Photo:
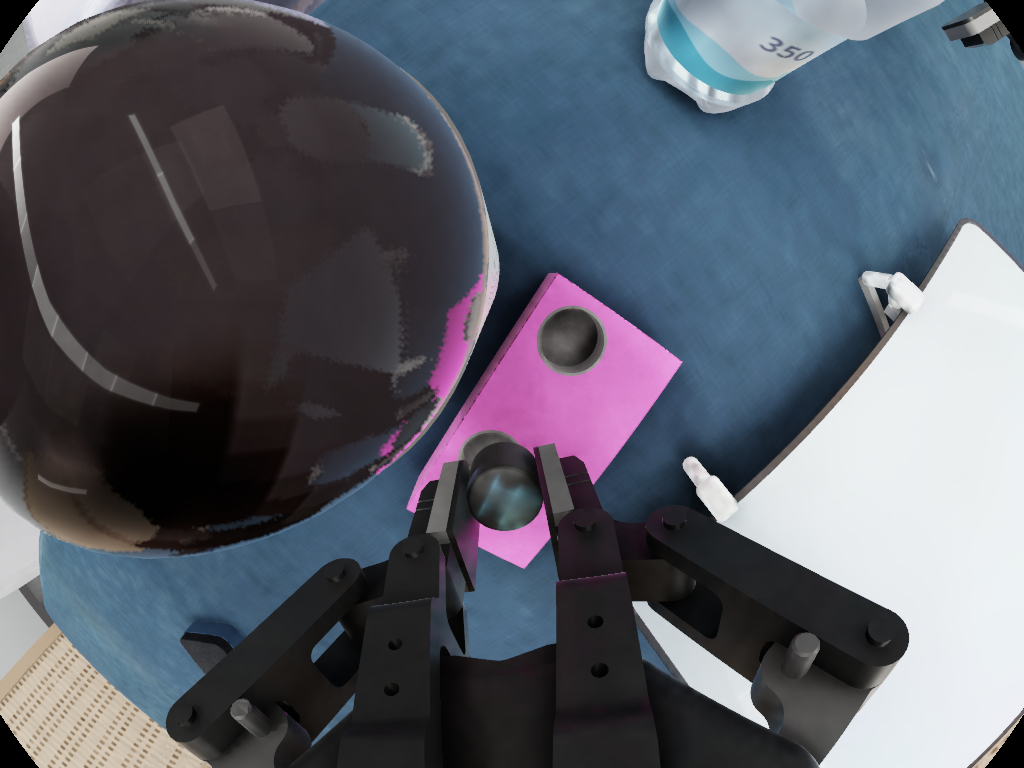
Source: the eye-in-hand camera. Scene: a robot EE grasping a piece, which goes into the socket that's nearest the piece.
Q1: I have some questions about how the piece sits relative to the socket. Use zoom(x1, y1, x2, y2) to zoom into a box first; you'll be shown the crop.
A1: zoom(400, 380, 550, 530)
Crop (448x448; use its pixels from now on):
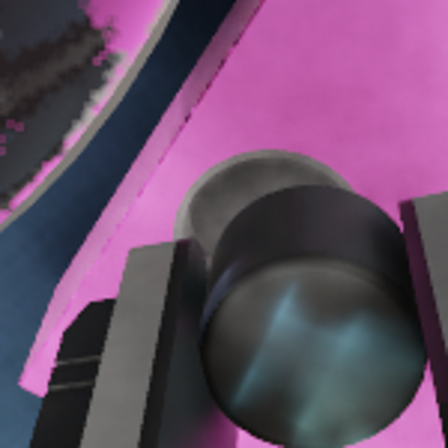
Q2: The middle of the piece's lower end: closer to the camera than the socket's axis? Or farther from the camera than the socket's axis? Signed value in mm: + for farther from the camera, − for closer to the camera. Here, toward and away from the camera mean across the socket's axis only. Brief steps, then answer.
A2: Leading end at x=312, y=278, socket at x=271, y=241
Gap along the axis ≈ 21.8 mm
Pushed straight in, it lands at x=312, y=199
Its miss has a component of 43.5 px closer to the camera
Scale that way ≈ 7.2 px/mm
Offset = 43.5 / 7.2 = 6.0 mm
=> -6.0
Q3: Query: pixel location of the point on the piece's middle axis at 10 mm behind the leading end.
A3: x=312, y=322
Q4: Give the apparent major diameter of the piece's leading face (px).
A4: 205
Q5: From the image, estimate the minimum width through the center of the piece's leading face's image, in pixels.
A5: 181
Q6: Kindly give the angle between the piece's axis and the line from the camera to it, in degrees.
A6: 27
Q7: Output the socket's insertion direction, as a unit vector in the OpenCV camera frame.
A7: [-0.02, -0.26, 0.97]
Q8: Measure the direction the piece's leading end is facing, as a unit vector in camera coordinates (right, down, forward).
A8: [-0.02, -0.25, 0.97]
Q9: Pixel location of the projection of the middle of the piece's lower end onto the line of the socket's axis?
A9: x=266, y=324
